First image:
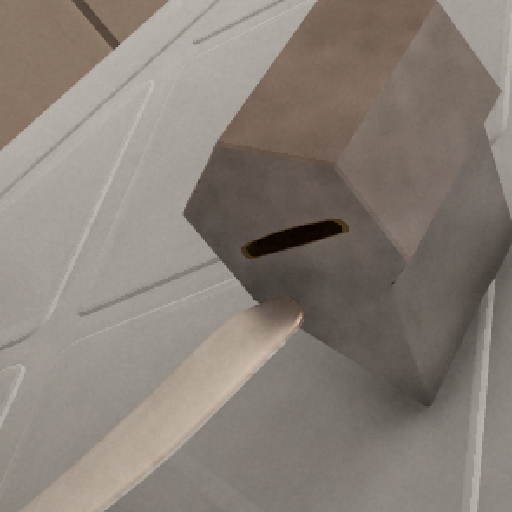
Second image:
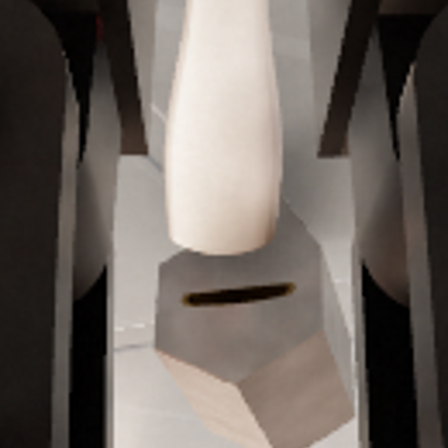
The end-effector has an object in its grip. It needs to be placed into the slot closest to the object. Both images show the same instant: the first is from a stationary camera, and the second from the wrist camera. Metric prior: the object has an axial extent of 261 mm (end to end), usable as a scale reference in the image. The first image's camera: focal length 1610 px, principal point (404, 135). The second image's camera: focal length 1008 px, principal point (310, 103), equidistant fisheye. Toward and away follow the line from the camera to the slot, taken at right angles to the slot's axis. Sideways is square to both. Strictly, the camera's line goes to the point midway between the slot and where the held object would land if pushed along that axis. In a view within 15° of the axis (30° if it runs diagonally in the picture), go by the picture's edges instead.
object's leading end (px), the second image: (222, 251)
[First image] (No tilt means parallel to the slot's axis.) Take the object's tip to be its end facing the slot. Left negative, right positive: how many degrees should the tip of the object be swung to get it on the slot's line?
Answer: -14°
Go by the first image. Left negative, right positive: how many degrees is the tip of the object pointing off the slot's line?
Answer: 14°
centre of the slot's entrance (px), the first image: (291, 237)
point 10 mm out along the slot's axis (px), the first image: (258, 291)
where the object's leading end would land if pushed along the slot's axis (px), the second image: (233, 275)
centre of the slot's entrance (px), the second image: (237, 296)
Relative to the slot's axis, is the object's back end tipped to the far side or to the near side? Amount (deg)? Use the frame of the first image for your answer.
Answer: 8° to the far side
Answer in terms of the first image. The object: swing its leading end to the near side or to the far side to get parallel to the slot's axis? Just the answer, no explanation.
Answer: far side
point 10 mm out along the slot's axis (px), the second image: (222, 264)
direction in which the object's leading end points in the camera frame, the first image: [0.62, -0.55, 0.56]
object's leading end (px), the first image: (288, 300)
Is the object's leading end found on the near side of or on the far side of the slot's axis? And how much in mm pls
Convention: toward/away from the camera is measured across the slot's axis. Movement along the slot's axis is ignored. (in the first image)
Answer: 1.4 mm to the far side
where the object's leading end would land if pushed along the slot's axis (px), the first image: (313, 258)
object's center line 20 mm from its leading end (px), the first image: (179, 400)
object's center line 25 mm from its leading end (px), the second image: (220, 177)
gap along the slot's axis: 7.7 mm
